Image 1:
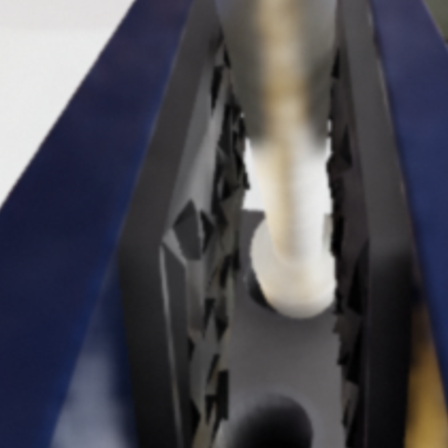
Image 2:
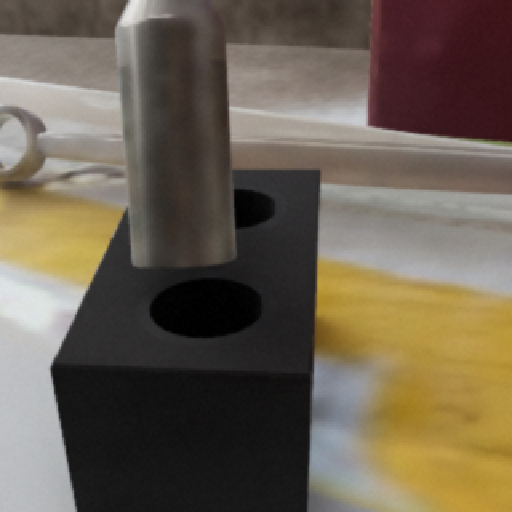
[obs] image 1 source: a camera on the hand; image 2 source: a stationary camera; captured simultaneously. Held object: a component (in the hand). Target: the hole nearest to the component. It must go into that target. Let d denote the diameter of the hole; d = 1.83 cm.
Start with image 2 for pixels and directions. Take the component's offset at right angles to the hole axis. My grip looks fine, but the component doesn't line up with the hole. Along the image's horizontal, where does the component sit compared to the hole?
To the left of it.

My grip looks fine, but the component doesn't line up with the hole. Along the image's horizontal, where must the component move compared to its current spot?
To the right of it.

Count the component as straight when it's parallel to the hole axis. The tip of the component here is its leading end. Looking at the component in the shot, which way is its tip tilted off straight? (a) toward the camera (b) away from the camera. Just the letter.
a

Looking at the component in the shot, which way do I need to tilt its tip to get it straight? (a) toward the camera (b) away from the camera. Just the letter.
b

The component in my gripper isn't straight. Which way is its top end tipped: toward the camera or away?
Away from the camera.

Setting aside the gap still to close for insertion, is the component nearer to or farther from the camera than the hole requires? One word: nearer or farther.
farther

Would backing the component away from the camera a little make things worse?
Yes

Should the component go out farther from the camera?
No
